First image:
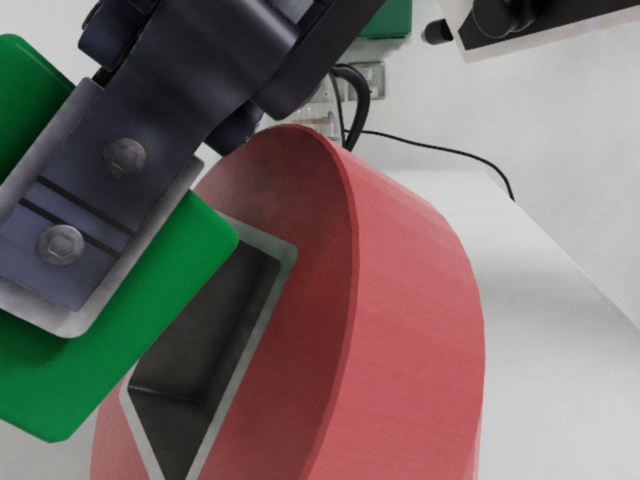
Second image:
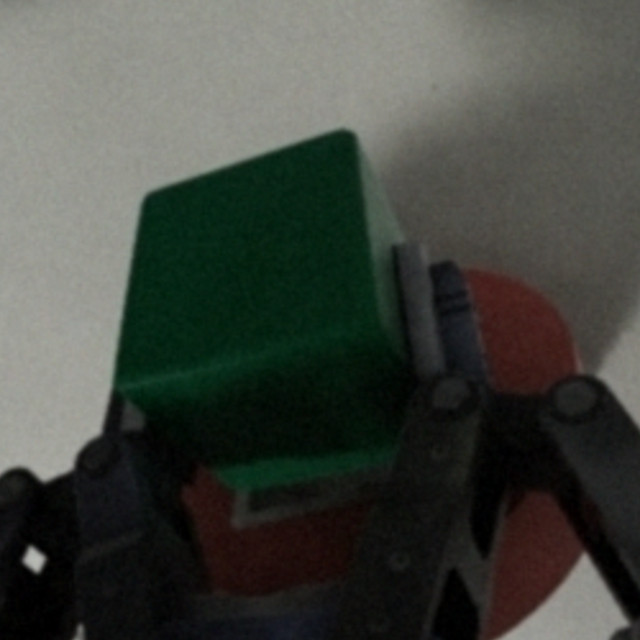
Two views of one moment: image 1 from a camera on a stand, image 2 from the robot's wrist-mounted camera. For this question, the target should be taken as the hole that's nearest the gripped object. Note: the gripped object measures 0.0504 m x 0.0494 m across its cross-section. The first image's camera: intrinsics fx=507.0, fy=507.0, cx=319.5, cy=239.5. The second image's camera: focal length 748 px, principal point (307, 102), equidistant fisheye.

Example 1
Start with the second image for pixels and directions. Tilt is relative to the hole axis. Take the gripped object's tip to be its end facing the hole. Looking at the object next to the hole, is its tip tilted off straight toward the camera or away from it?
Its tip is tilted off away from the camera.
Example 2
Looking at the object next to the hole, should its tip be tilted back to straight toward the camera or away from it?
Its tip should be tilted back toward the camera.
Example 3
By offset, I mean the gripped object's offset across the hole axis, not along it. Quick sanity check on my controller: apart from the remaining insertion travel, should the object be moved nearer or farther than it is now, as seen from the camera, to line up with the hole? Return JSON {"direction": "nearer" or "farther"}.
{"direction": "farther"}
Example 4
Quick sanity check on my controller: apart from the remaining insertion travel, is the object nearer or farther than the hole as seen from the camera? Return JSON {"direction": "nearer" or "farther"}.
{"direction": "nearer"}
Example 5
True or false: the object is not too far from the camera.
True
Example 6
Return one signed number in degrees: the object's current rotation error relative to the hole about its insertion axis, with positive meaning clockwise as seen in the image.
2
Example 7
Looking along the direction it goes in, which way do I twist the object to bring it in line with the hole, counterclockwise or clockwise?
Twist it 2° counterclockwise.
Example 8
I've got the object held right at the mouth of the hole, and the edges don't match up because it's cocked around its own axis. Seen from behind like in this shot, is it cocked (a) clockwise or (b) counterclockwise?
a
